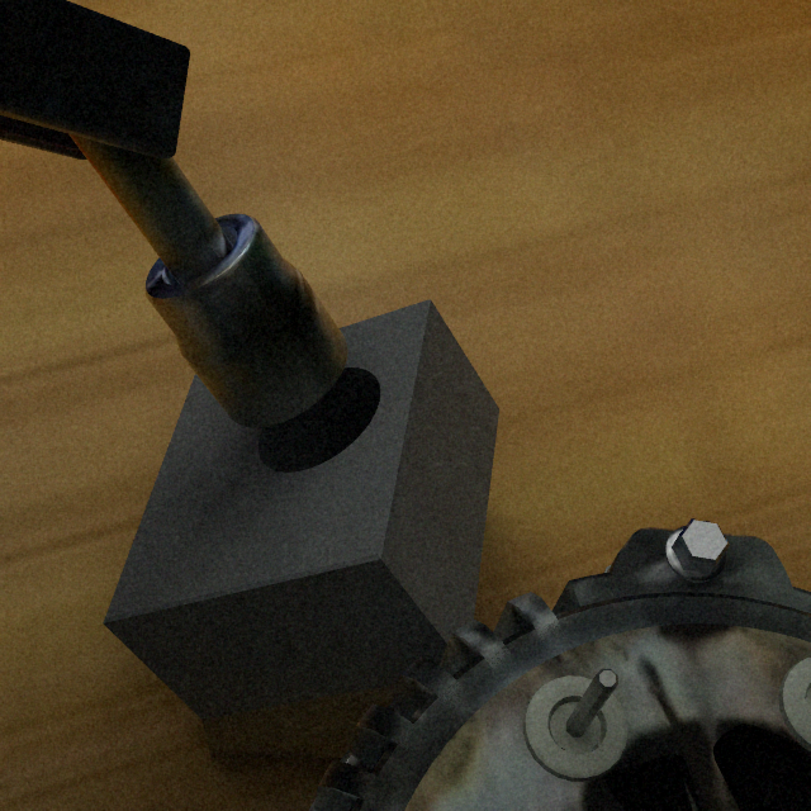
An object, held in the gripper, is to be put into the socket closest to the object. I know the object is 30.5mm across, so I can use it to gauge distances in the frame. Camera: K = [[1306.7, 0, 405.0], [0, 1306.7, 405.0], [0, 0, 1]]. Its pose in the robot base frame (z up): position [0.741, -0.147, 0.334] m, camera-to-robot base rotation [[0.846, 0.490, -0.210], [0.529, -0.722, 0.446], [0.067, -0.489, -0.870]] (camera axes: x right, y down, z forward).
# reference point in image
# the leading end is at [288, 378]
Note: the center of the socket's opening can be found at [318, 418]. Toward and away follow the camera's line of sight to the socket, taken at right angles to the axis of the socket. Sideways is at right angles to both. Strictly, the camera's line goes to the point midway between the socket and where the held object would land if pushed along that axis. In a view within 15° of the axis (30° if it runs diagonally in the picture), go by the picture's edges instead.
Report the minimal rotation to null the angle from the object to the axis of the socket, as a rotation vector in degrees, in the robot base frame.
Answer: [1, 0, 1]

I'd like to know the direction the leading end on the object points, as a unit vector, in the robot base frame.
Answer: [0.60, 0.00, -0.80]

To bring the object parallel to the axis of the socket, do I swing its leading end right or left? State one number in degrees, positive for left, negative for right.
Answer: -1

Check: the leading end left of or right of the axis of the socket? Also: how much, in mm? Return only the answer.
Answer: 0.0 mm

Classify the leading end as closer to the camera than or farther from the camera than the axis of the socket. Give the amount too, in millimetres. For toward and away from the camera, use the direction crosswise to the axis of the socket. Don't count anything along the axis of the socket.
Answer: farther, 1.9 mm

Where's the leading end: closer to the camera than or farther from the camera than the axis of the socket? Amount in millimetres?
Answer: farther, 1.9 mm

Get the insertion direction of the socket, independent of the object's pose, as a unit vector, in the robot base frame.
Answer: [0.60, 0.01, -0.80]

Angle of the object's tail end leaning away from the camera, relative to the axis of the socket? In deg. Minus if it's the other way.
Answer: 1

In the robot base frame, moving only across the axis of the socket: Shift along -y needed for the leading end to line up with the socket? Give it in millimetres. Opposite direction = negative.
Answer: 0.9

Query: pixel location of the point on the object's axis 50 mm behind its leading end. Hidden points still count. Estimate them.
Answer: [160, 201]

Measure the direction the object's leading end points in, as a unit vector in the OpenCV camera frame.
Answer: [0.46, 0.69, 0.56]

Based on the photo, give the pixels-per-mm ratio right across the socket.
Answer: 4.5

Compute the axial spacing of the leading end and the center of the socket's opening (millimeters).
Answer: 11.8 mm

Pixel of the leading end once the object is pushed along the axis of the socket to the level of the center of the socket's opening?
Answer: [315, 414]

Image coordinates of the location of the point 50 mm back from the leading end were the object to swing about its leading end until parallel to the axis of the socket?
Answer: [158, 204]

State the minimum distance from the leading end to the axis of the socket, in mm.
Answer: 1.9 mm

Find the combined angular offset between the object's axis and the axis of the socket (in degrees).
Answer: 1°
